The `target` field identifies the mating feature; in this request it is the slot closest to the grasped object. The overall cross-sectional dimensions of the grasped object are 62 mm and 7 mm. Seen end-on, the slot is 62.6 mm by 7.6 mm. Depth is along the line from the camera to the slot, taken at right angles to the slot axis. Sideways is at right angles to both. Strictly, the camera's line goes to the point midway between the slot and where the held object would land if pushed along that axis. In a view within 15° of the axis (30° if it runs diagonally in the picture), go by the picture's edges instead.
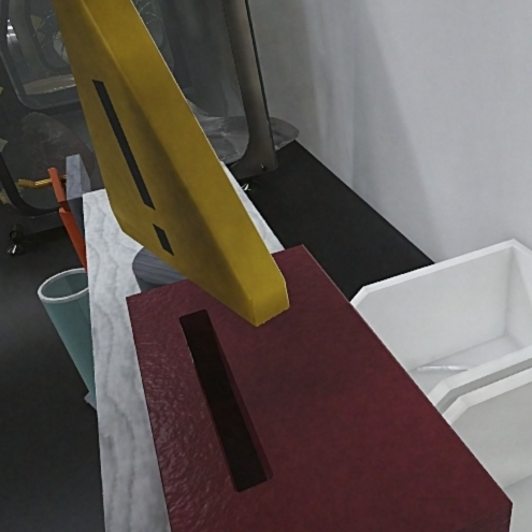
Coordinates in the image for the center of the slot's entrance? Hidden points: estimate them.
[217, 383]
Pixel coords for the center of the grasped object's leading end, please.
[192, 264]
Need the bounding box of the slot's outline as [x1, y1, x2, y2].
[178, 308, 274, 493]
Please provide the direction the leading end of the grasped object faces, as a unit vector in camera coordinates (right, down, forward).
[0.16, 0.81, 0.57]
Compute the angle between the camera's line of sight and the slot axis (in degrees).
50
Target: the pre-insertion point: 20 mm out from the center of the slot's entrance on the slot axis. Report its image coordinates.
[194, 313]
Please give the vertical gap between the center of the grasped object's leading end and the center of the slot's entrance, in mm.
30
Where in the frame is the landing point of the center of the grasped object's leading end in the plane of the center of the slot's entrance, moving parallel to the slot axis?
[227, 376]
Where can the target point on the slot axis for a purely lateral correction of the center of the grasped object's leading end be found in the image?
[180, 270]
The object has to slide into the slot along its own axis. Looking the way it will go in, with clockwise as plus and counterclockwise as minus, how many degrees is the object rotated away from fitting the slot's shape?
-16°
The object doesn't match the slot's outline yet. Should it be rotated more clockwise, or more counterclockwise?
It should be rotated more clockwise.
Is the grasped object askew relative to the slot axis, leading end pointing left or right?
right
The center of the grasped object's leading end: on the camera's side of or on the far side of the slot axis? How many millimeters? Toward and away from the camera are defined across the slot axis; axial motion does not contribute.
1 mm to the far side
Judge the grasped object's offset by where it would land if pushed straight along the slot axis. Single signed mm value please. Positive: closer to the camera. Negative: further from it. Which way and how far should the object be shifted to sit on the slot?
1
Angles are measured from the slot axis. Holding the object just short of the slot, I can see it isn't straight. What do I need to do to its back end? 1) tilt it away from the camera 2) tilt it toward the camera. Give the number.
2
